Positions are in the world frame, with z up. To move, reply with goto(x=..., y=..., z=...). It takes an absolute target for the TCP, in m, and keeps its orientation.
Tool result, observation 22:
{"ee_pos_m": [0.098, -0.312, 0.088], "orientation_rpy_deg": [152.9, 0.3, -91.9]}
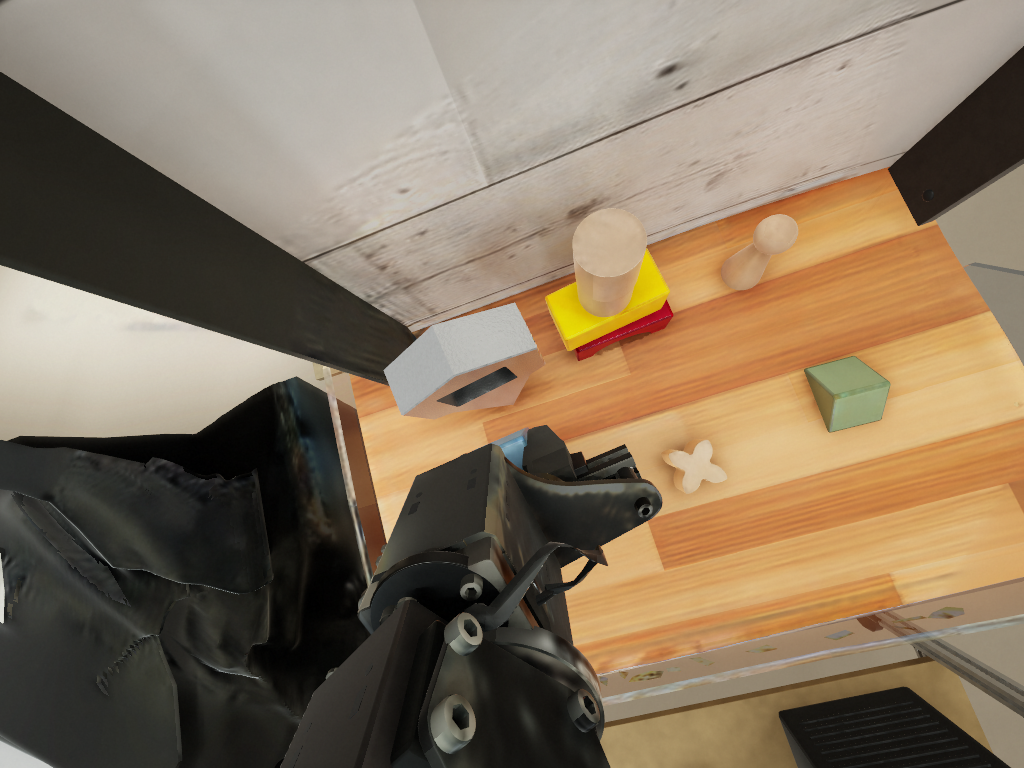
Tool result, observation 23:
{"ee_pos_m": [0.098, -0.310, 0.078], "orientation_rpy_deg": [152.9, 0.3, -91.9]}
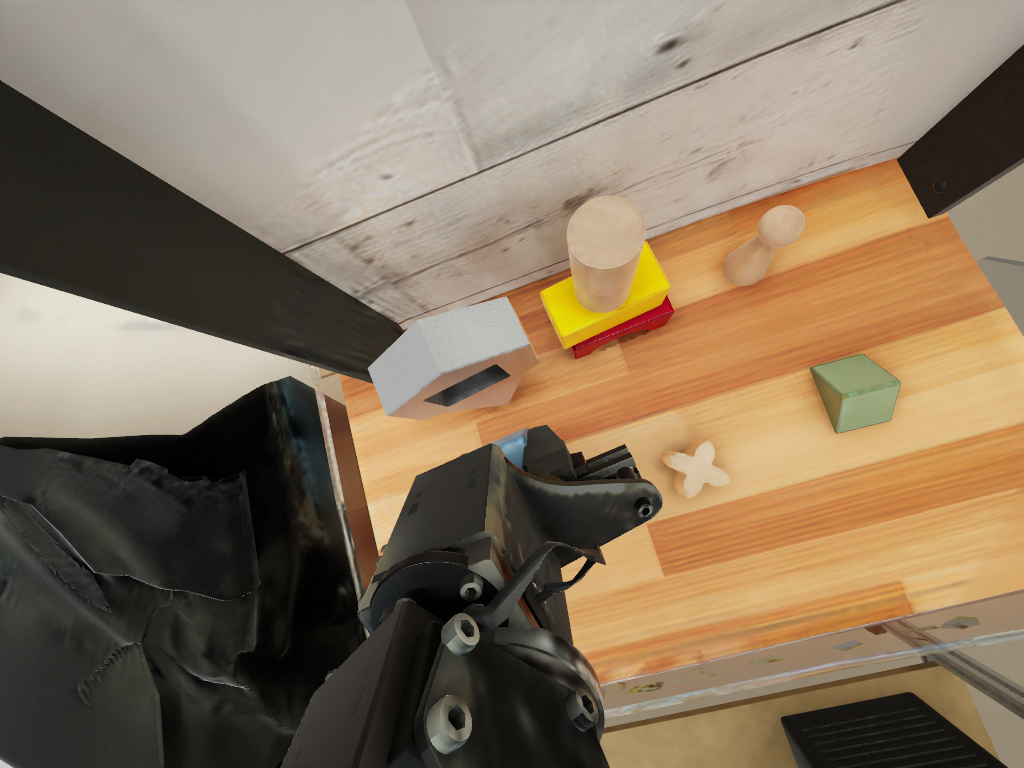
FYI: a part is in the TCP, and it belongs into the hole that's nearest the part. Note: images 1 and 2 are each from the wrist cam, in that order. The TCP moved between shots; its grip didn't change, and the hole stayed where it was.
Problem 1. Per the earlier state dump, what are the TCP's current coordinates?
[0.098, -0.310, 0.078]
